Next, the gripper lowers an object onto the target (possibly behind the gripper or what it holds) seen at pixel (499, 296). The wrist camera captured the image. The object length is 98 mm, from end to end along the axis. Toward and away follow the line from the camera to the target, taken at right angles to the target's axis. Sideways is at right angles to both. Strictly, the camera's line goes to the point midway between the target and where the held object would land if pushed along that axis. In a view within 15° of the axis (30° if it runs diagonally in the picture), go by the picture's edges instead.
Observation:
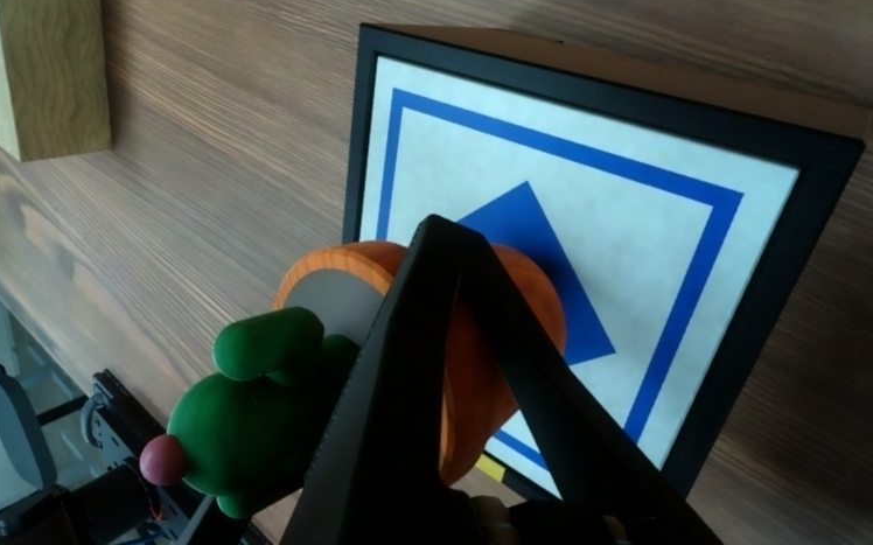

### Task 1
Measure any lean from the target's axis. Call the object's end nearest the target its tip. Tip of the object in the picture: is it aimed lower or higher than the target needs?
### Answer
lower

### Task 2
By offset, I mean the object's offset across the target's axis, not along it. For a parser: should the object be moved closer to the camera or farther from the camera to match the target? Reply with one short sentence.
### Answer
It should be moved farther from the camera.

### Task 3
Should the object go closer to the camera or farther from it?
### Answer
Farther

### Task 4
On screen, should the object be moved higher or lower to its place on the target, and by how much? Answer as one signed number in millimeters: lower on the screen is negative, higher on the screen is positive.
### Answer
+5 mm

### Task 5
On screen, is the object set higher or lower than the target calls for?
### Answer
lower
